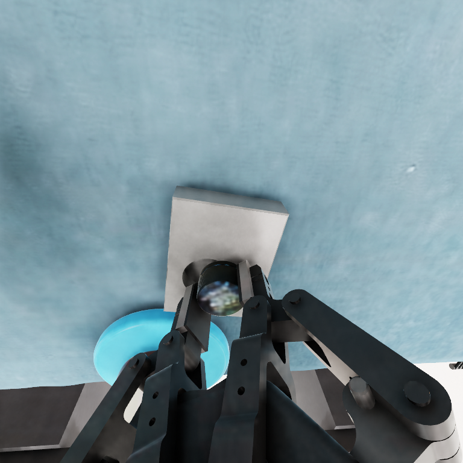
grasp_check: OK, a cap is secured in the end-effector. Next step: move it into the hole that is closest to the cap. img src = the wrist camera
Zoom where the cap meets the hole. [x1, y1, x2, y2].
[150, 210, 280, 340]
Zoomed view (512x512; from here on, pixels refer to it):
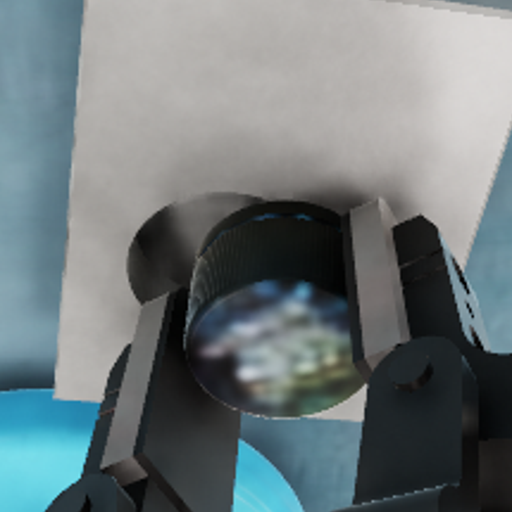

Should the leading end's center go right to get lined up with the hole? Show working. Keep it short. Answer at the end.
Leading end at (284, 271), hole at (226, 271)
Gap along the axis ≈ 0.5 mm
Pushed straight in, it lands at (284, 269)
Its miss has a component of 58.5 px right
Scale that way ≈ 6.0 px/mm
Offset = 58.5 / 6.0 = 9.8 mm
So: No

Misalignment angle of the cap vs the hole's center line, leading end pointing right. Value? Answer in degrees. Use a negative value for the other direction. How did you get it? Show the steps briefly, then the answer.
Leading end at (284, 271)
10 mm back along its center line: (286, 313)
If it were straight, that would be at (287, 313)
The difference has a component of 0.8 px left
At about 6.34 px/mm, that's 0.8 / 6.34 = 0.1 mm
Its rear end leans asin(0.1 / 10) = 1° that way, so its leading end points right
So: 1
